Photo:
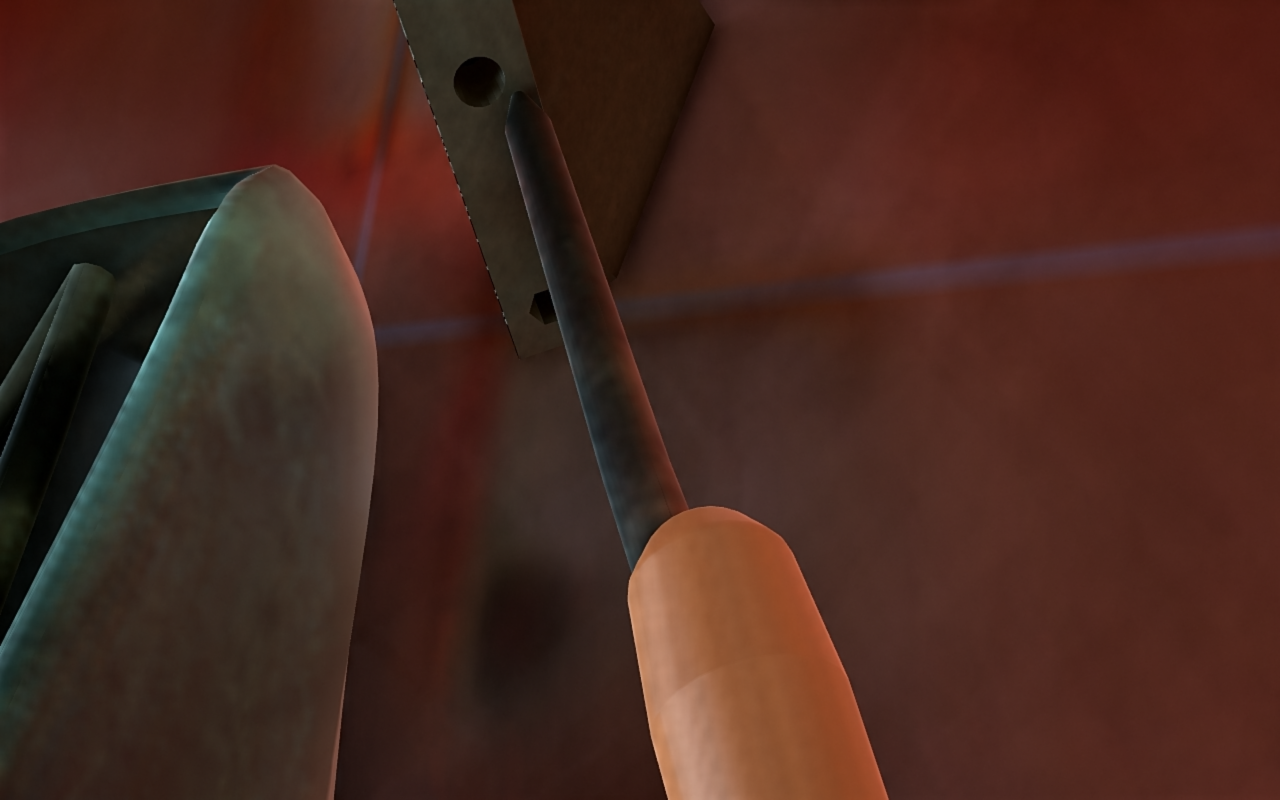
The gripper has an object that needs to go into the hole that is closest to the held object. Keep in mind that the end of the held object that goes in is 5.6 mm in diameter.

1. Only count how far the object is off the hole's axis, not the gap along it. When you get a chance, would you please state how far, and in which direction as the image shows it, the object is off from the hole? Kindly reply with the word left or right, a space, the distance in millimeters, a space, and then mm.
right 4 mm
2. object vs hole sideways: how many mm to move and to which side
4 mm, left
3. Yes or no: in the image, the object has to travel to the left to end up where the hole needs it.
Yes
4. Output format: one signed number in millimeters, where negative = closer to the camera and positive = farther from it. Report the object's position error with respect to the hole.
4
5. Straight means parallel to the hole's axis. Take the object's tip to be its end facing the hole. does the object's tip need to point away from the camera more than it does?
yes
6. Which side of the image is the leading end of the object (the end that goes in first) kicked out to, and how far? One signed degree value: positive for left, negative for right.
-5°
